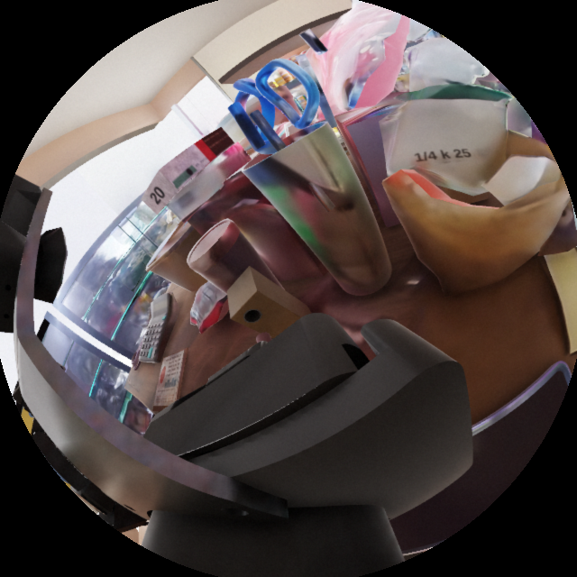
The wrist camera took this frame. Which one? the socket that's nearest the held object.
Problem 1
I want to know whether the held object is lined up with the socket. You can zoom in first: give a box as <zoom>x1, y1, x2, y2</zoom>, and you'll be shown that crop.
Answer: <zoom>210, 270, 310, 370</zoom>
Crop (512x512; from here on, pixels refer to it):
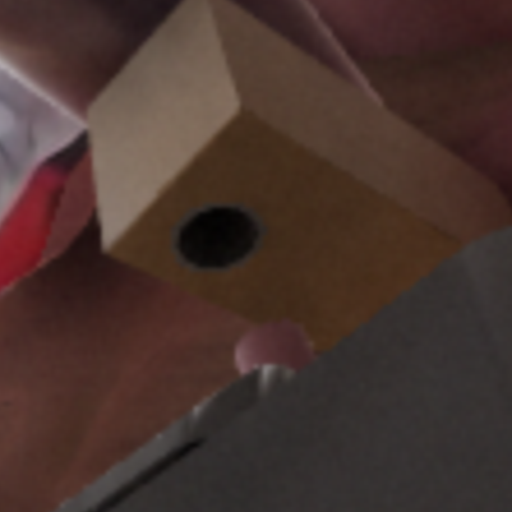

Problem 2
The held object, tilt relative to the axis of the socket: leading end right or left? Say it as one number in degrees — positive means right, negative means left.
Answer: -6

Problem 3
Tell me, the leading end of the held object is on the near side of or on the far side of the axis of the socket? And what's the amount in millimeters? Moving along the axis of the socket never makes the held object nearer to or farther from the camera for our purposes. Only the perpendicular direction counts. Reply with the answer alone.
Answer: 4.1 mm to the far side

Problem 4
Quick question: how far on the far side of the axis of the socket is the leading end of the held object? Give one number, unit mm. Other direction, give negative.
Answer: +4.1

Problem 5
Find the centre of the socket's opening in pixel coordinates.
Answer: (217, 238)

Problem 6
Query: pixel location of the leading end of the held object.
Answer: (270, 345)

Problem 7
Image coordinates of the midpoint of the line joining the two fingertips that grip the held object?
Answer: (314, 440)

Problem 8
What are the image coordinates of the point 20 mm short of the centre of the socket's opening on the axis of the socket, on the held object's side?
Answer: (245, 343)

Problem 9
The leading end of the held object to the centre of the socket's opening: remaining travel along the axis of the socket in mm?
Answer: 17.9 mm

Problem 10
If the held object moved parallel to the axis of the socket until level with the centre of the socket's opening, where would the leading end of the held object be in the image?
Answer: (243, 253)
